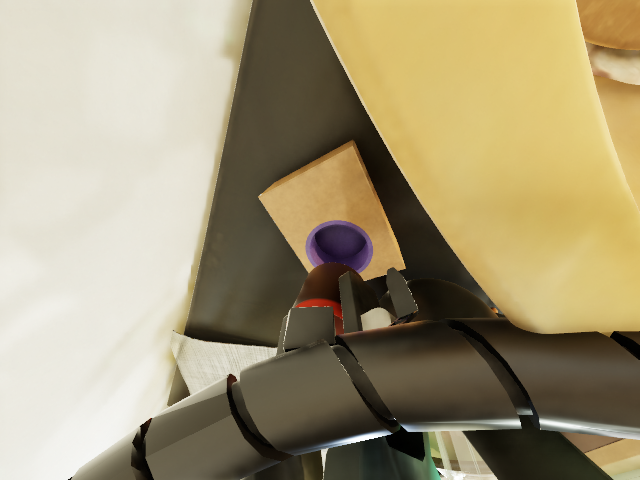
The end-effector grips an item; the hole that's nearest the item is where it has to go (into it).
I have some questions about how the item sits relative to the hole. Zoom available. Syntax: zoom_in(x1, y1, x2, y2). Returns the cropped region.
zoom_in(260, 200, 400, 340)
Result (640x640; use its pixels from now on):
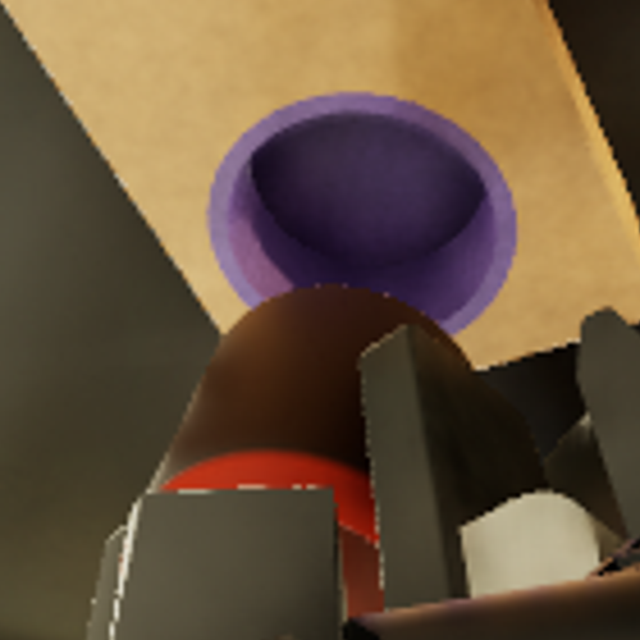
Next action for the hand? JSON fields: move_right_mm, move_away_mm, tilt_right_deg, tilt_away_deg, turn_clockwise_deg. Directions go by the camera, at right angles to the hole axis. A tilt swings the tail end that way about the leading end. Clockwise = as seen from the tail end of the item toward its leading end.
{"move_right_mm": -1.1, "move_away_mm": -7.3, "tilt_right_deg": 5, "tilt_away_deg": 10, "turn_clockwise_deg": 0}
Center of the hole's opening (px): (358, 234)
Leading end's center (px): (343, 414)
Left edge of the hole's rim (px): (224, 217)
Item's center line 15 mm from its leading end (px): (326, 480)
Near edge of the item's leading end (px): (362, 285)
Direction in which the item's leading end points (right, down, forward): [0.21, -0.33, 0.92]
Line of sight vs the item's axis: 33°
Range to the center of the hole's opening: 16.2 cm
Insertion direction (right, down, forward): [0.14, -0.50, 0.86]
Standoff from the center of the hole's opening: 33.4 mm
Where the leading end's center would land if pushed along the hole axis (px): (360, 272)
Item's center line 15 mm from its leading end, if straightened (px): (333, 498)
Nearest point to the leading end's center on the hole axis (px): (341, 371)
